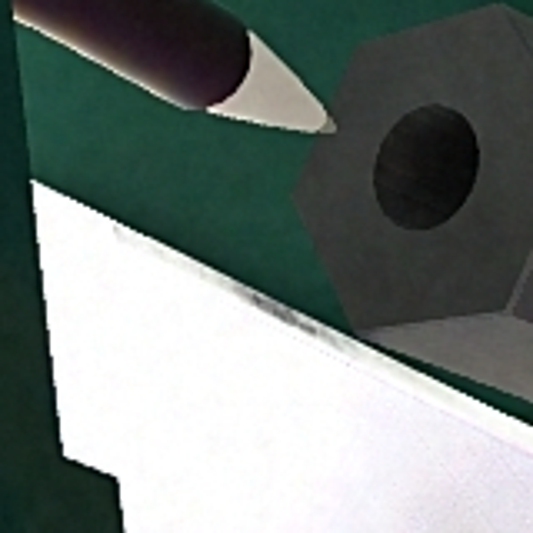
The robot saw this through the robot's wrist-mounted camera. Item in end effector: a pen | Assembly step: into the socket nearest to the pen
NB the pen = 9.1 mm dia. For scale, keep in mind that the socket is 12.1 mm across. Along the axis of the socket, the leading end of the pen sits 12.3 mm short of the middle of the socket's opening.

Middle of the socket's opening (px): (424, 166)
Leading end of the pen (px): (333, 128)
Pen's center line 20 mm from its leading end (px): (209, 60)
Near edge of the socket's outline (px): (473, 187)
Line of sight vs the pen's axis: 34 degrees
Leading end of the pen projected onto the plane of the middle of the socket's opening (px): (425, 169)
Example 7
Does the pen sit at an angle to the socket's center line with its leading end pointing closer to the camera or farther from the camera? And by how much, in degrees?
12 degrees farther
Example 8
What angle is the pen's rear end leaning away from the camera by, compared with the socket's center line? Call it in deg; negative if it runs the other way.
-12
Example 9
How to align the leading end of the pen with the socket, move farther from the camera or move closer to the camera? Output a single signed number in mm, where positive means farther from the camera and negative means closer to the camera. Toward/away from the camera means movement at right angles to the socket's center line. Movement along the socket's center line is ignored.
0.2
